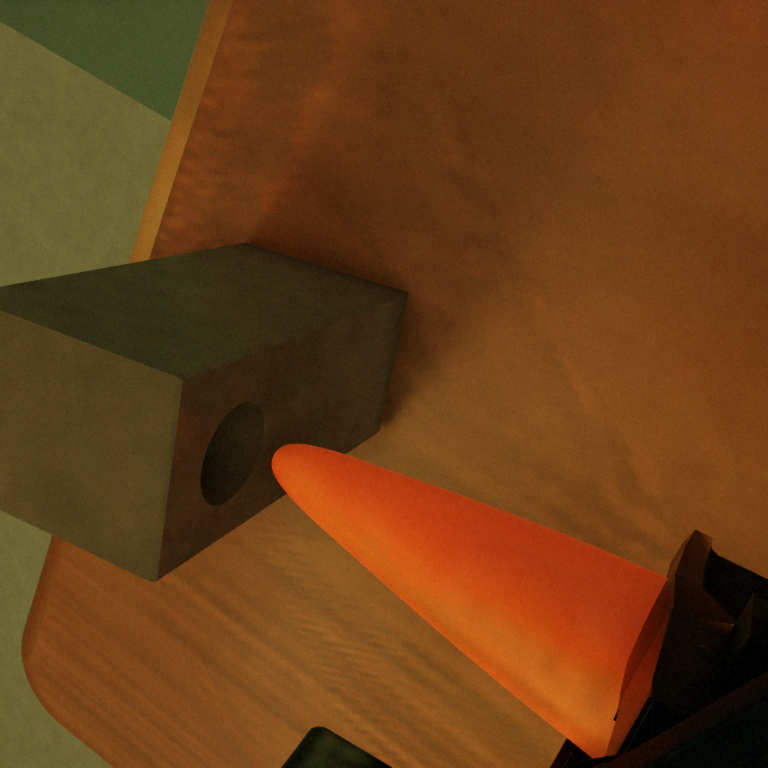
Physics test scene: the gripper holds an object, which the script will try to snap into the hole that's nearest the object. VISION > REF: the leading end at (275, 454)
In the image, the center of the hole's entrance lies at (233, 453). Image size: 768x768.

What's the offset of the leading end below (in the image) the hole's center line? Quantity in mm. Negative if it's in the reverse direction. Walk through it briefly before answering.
Leading end at (275, 454), hole at (233, 453)
Gap along the axis ≈ 7.1 mm
Pushed straight in, it lands at (239, 440)
Its miss has a component of 14.3 px up in the image
Scale that way ≈ 6.0 px/mm
Offset = 14.3 / 6.0 = 2.4 mm
Answer: -2.4
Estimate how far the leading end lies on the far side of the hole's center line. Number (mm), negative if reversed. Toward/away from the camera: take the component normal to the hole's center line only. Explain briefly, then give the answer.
Leading end at (275, 454), hole at (233, 453)
Gap along the axis ≈ 7.1 mm
Pushed straight in, it lands at (239, 440)
Its miss has a component of 0.1 px away from the camera
Scale that way ≈ 2.7 px/mm
Offset = 0.1 / 2.7 = 0.0 mm
Answer: 0.0
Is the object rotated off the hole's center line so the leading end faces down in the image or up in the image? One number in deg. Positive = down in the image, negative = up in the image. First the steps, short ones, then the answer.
Leading end at (275, 454)
50 mm back along its center line: (544, 614)
If it were straight, that would be at (564, 568)
The difference has a component of 49.6 px down in the image
At about 6.85 px/mm, that's 49.6 / 6.85 = 7.2 mm
Its tail end leans asin(7.2 / 50) = 8° that way, so its leading end points up in the image
Answer: -8
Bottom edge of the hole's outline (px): (212, 505)
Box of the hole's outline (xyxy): [200, 400, 264, 505]
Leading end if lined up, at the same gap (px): (270, 467)
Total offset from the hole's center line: 2.4 mm
